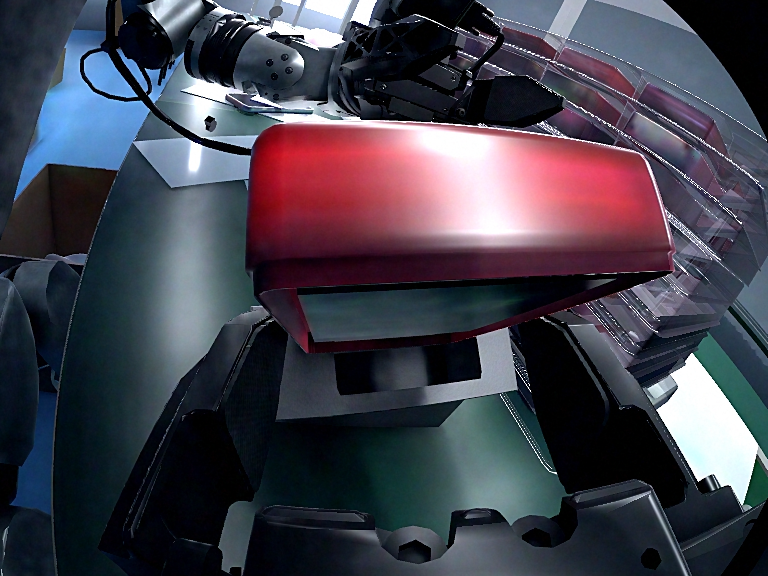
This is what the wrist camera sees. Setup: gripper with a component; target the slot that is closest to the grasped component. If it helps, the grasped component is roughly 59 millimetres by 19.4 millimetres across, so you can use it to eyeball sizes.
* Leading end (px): (378, 324)
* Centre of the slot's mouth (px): (411, 361)
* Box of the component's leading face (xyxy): [305, 296, 449, 353]
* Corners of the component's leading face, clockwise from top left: (305, 304), (444, 296), (449, 343), (307, 353)
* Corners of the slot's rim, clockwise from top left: (332, 341), (475, 329), (482, 378), (337, 395)
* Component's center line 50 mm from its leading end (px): (403, 300)
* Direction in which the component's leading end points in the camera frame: [-0.15, 0.22, 0.96]
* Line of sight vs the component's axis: 11°
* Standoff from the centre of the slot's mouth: 0.0029 m
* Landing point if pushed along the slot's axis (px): (377, 326)
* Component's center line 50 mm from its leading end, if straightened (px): (413, 286)

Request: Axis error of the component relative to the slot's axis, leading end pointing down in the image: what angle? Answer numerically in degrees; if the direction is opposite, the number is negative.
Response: -4

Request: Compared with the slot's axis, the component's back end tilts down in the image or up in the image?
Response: Down

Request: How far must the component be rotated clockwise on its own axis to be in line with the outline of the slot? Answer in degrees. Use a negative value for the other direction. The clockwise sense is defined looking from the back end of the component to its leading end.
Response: -1

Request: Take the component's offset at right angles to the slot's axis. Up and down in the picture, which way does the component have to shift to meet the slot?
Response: Down

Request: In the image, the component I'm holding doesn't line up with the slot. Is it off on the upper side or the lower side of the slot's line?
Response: upper

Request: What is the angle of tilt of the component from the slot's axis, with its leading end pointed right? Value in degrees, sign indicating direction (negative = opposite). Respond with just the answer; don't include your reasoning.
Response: 3

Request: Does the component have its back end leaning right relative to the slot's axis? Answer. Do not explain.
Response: No

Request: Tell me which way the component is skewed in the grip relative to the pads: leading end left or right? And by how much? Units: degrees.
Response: Left, 7°
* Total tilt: 5°
